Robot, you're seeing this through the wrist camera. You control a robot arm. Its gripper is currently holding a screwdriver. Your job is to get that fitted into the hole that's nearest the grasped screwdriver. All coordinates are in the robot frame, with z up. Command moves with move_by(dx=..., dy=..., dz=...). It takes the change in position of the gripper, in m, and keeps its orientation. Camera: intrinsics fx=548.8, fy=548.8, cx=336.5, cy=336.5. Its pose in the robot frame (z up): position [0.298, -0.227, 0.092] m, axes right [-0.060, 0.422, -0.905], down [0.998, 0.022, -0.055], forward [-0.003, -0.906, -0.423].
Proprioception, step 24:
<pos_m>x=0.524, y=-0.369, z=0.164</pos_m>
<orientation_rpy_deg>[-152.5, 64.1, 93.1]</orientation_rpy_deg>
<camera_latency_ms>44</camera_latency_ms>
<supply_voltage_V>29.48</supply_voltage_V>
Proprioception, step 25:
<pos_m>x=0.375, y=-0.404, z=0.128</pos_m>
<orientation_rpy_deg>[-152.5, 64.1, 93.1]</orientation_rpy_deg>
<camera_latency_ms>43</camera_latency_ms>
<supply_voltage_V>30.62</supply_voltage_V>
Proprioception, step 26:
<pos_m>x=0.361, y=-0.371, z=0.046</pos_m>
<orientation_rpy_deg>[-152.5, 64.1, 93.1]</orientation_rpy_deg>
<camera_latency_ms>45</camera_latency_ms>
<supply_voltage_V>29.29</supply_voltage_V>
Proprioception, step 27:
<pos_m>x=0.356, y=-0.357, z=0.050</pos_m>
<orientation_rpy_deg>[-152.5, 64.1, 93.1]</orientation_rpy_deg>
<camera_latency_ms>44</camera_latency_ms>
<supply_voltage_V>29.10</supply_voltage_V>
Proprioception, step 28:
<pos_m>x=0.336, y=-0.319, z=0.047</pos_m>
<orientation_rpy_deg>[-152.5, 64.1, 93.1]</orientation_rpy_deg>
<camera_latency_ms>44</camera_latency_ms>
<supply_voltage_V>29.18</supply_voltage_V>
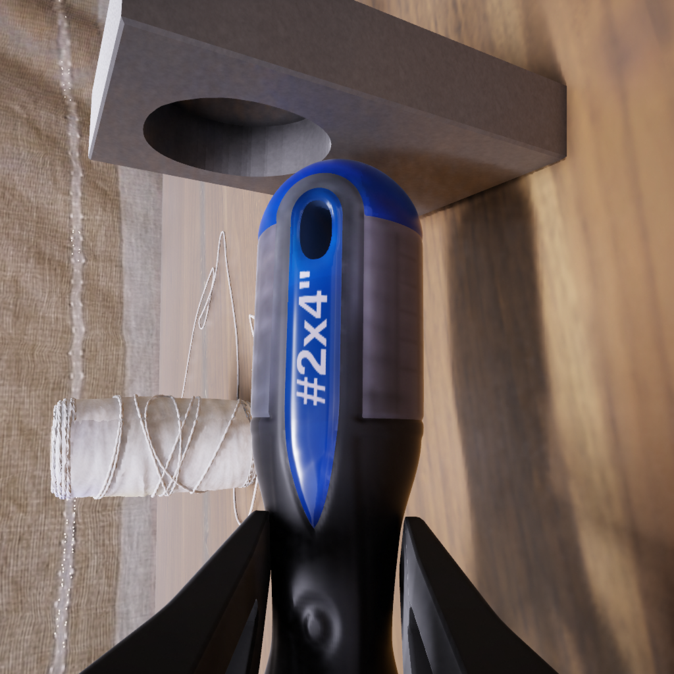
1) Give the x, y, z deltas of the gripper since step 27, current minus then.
x=-0.020, y=0.038, z=-0.003

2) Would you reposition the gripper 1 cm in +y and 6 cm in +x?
move_by(dx=0.060, dy=0.010, dz=0.000)

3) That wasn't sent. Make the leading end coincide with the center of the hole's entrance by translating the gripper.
move_by(dx=-0.004, dy=-0.007, dz=0.021)
